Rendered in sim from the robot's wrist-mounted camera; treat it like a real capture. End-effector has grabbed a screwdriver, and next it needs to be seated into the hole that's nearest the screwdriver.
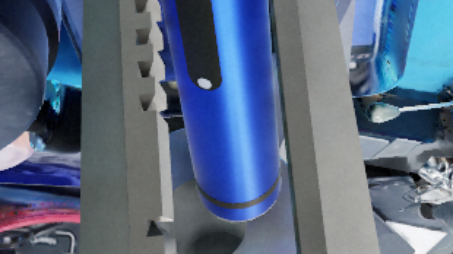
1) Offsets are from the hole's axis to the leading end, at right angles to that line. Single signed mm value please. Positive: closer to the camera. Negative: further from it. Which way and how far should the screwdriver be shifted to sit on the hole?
3.0

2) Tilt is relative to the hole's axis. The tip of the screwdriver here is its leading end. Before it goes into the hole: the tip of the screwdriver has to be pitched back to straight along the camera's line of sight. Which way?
Away from the lens

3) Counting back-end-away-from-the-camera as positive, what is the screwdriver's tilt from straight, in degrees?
13 degrees

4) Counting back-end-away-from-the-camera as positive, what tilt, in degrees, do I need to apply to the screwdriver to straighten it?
-13 degrees

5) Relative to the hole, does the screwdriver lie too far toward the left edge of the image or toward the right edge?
It lies too far toward the right edge.

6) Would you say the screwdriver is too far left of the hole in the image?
No

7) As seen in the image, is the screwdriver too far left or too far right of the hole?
Too far right
